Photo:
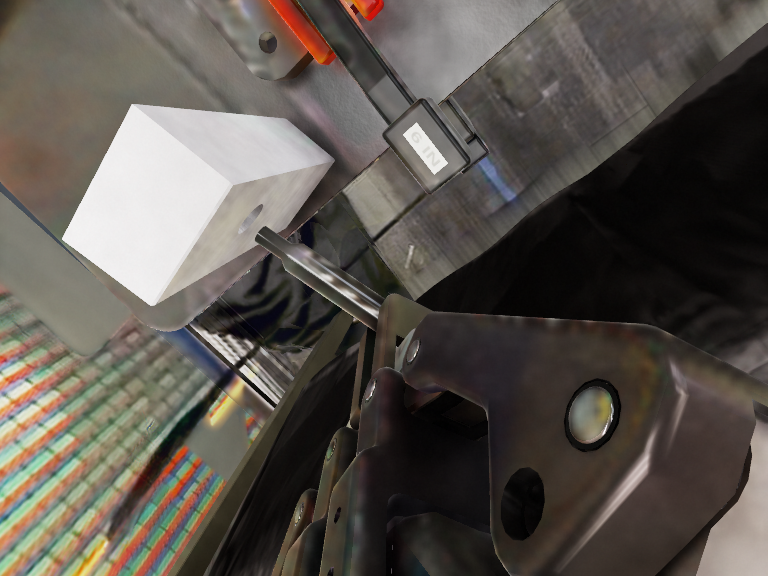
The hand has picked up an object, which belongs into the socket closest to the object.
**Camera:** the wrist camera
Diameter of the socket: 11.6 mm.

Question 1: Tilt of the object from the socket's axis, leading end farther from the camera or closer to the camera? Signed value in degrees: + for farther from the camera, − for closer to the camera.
10
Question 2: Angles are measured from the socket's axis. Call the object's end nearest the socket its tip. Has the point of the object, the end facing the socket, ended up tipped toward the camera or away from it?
Away from it
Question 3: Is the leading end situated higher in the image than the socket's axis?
no
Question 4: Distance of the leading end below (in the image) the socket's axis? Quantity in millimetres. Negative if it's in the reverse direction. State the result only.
1.8
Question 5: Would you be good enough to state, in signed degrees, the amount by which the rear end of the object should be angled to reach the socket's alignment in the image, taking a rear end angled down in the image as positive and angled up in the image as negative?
+4°
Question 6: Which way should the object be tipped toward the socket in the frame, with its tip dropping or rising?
rising
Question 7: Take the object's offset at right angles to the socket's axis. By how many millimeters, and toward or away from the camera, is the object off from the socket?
3.8 mm away from the camera.
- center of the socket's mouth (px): [250, 218]
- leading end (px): [260, 234]
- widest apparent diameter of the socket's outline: 38 px
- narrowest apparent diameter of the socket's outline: 8 px
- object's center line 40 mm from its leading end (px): [365, 305]
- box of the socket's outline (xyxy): [238, 203, 263, 233]
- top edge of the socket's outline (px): [263, 204]
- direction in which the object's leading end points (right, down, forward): [-0.83, -0.56, 0.06]
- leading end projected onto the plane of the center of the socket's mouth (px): [249, 224]
